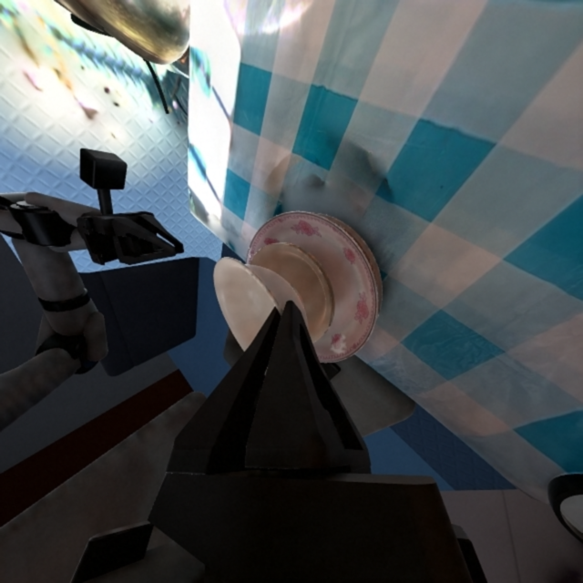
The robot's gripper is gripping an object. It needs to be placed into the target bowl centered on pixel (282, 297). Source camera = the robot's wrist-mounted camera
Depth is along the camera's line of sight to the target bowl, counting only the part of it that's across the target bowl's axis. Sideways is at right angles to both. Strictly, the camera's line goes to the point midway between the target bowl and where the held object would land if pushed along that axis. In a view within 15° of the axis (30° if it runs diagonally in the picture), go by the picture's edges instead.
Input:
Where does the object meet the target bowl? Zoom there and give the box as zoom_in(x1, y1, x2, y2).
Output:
zoom_in(170, 190, 360, 380)
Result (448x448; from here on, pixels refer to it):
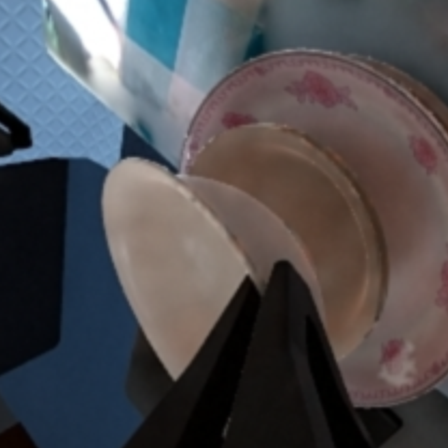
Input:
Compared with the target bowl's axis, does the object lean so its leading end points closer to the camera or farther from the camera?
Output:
closer
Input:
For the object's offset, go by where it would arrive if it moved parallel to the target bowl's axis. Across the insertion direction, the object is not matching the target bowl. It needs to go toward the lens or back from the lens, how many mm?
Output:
Back from the lens, 16.2 mm.
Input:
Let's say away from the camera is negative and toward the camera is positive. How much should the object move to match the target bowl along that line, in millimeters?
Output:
-16.2 mm
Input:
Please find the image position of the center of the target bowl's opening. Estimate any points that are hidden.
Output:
(266, 252)
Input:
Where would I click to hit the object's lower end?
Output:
(276, 265)
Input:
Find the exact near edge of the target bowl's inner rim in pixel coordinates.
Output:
(352, 203)
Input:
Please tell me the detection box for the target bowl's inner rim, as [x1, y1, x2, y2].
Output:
[188, 133, 371, 357]
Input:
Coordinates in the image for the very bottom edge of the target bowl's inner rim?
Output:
(323, 356)
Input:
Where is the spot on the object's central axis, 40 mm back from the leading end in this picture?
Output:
(194, 314)
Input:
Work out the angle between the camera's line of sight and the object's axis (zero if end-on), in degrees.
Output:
57 deg
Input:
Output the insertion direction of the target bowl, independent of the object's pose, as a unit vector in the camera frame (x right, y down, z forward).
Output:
[0.61, -0.32, 0.73]
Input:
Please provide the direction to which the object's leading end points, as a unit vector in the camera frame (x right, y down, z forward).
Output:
[0.71, -0.40, 0.58]
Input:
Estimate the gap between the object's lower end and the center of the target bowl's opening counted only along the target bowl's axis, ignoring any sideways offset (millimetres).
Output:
14.1 mm
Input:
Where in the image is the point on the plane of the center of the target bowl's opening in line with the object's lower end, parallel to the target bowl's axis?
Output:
(296, 253)
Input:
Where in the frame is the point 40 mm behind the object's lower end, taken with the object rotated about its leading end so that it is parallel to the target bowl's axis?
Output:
(202, 308)
